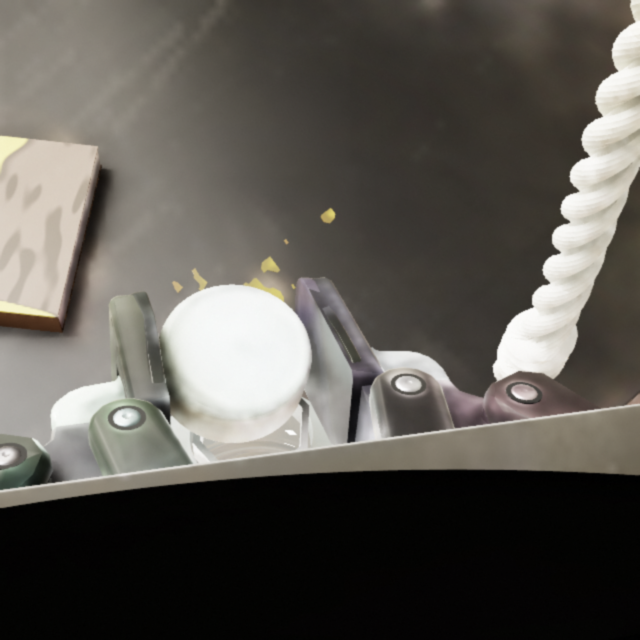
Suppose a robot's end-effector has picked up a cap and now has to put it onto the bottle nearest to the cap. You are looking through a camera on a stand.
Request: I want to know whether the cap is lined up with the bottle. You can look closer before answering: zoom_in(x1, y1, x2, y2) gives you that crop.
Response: zoom_in(50, 230, 390, 570)
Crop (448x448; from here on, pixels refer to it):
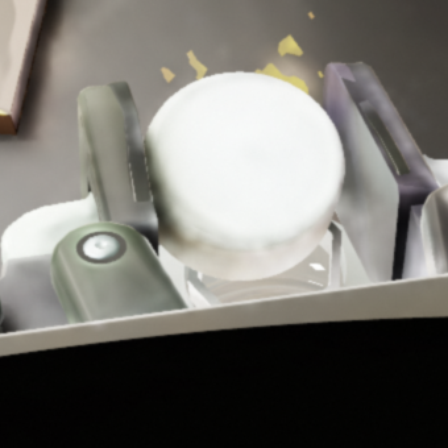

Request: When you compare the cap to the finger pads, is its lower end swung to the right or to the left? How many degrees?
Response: 1 degree right

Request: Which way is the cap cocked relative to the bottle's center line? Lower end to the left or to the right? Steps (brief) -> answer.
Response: Lower end at [238, 191]
10 mm back along its center line: [244, 160]
If it were straight, that would be at [237, 160]
The difference has a component of 6.3 px to the right
At about 6.91 px/mm, that's 6.3 / 6.91 = 0.9 mm
Its top leans asin(0.9 / 10) = 5° that way, so its lower end points to the left
Final answer: Left

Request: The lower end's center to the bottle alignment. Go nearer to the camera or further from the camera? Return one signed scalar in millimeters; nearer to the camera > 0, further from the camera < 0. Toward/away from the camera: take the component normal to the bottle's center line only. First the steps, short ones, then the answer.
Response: Lower end at [238, 191], bottle at [265, 254]
Gap along the axis ≈ 3.1 mm
Pushed straight on, it lands at [238, 200]
Its miss has a component of 54.5 px further from the camera
Scale that way ≈ 5.98 px/mm
Offset = 54.5 / 5.98 = 9.1 mm
Final answer: 9.1

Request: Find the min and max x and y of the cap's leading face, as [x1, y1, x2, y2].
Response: [140, 108, 334, 281]

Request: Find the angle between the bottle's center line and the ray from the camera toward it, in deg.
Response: 24
